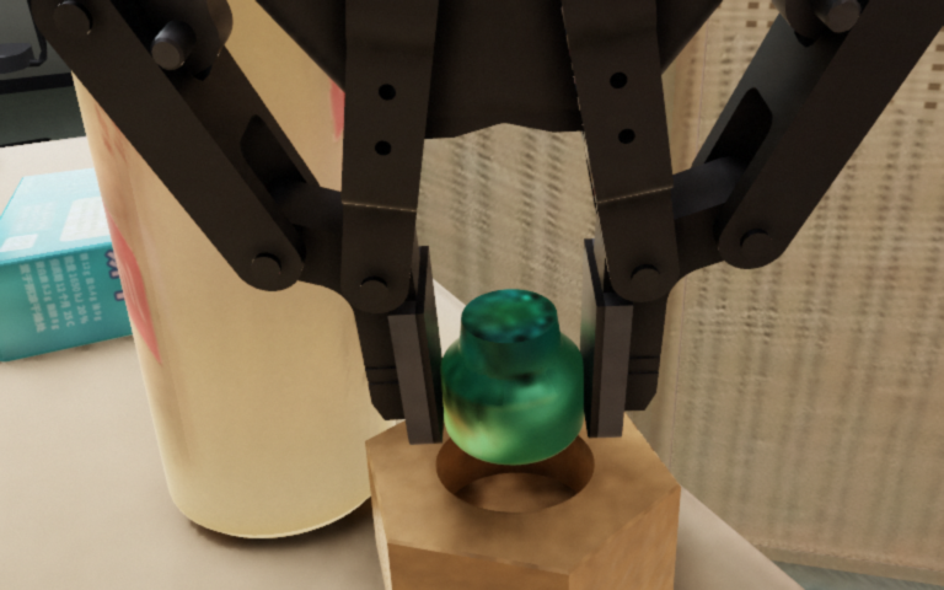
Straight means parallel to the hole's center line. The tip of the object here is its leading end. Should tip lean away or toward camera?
toward
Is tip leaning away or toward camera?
away
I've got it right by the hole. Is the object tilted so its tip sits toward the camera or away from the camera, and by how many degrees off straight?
Tip away from the camera, 8°
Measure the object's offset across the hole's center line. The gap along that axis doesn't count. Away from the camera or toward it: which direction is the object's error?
Away from the camera.
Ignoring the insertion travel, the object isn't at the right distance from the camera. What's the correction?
Bring it closer to the camera.
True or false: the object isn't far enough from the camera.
False
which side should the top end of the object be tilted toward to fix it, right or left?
right
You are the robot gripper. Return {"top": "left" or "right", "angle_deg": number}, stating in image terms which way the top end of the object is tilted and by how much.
{"top": "left", "angle_deg": 2}
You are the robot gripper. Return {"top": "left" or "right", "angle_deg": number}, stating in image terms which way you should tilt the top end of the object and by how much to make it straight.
{"top": "right", "angle_deg": 2}
